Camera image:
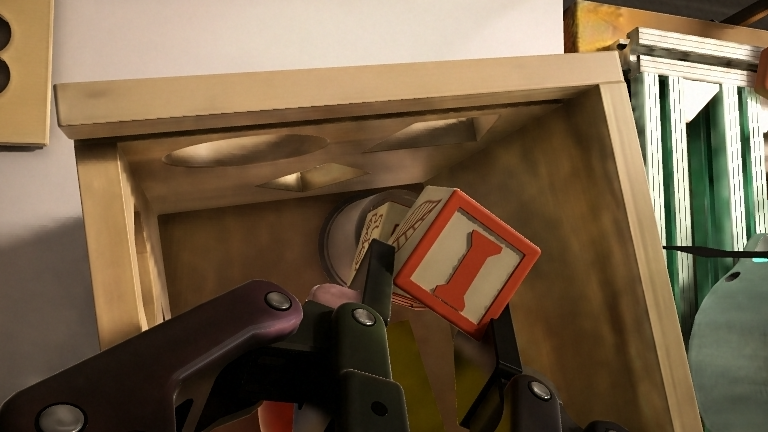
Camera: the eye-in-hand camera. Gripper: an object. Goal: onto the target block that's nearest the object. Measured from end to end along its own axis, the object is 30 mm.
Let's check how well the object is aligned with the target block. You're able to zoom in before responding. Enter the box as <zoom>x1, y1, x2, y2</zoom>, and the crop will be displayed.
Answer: <zoom>310, 120, 560, 370</zoom>
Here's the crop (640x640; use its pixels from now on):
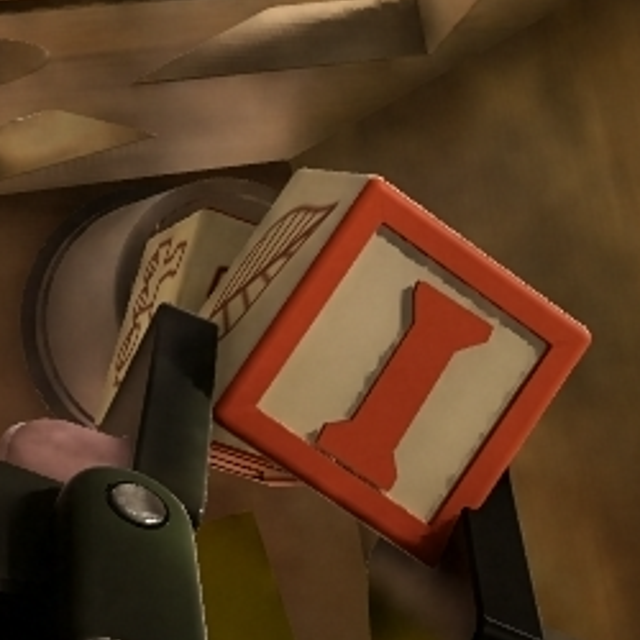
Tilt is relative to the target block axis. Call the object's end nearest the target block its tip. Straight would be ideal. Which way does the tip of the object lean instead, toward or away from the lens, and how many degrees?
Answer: Away from the lens, 8°
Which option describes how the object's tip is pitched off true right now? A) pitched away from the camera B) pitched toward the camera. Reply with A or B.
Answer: A
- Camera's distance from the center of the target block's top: 20.3 cm
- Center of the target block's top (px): (278, 345)
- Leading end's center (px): (326, 336)
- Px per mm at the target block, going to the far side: 7.1
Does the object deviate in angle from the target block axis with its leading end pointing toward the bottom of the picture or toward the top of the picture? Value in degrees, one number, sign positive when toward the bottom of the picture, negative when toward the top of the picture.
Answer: -11
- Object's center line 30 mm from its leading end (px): (405, 376)
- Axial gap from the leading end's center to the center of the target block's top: 17.9 mm
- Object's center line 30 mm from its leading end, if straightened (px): (433, 312)
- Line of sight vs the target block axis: 20°
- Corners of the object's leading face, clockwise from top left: (298, 163), (490, 303), (353, 505), (156, 370)
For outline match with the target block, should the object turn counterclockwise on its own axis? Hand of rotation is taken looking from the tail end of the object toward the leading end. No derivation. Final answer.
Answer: Yes
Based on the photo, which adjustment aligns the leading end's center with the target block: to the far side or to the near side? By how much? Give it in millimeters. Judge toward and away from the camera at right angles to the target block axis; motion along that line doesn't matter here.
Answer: Far side, 0.3 mm
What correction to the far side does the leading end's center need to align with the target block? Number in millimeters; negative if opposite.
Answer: 0.3
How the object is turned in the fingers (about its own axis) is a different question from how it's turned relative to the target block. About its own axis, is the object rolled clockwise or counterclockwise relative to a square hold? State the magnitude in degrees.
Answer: Clockwise, 12°
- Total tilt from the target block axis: 14°
